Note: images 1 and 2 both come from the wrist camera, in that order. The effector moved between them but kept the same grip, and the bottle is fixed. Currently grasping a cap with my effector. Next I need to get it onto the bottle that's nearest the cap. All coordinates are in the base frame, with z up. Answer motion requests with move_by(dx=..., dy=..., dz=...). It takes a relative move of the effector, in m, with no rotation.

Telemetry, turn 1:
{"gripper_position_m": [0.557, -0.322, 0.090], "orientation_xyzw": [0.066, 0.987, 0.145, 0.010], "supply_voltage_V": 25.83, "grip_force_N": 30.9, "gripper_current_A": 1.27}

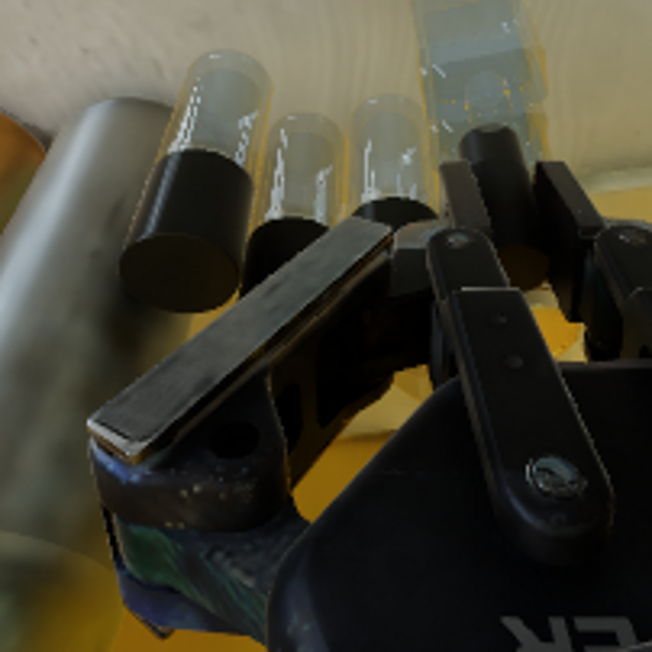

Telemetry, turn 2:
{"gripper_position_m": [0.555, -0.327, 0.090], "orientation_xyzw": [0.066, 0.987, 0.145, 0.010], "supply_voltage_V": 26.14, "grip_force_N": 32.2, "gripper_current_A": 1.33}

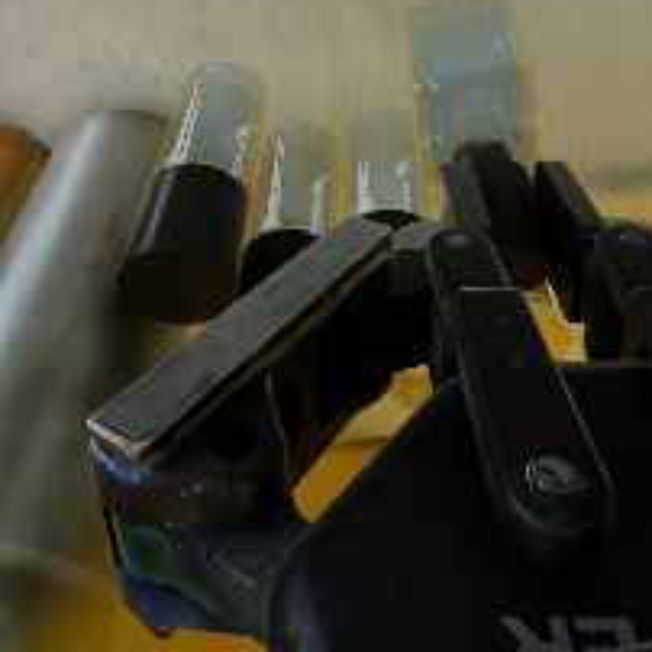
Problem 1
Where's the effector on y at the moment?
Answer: -0.327 m
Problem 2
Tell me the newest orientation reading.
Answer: [0.066, 0.987, 0.145, 0.010]
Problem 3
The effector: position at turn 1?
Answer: [0.557, -0.322, 0.090]
